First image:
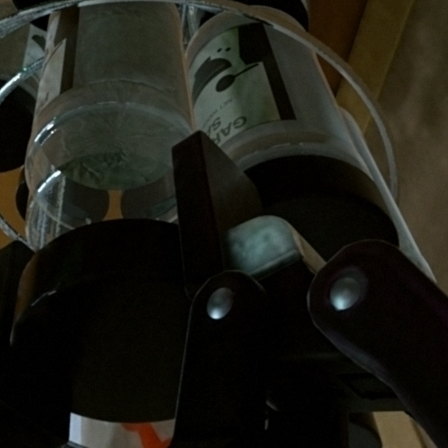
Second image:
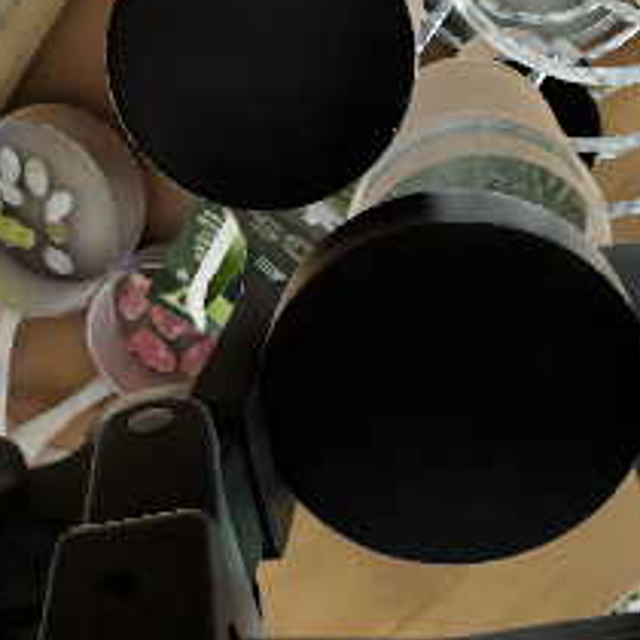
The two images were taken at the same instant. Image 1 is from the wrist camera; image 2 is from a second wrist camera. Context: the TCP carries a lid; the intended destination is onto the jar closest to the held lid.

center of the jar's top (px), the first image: [114, 177]
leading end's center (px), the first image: [132, 299]
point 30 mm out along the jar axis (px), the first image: [114, 275]
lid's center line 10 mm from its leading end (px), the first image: [132, 344]
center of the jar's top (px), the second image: [478, 252]
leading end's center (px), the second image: [453, 363]
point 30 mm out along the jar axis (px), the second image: [487, 332]
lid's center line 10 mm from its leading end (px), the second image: [456, 404]
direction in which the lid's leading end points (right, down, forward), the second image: [0.03, -0.24, 0.97]
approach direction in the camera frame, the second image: [0.05, -0.24, 0.97]
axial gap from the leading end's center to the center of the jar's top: 38.2 mm
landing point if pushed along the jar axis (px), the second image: [451, 254]
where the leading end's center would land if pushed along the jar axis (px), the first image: [129, 169]
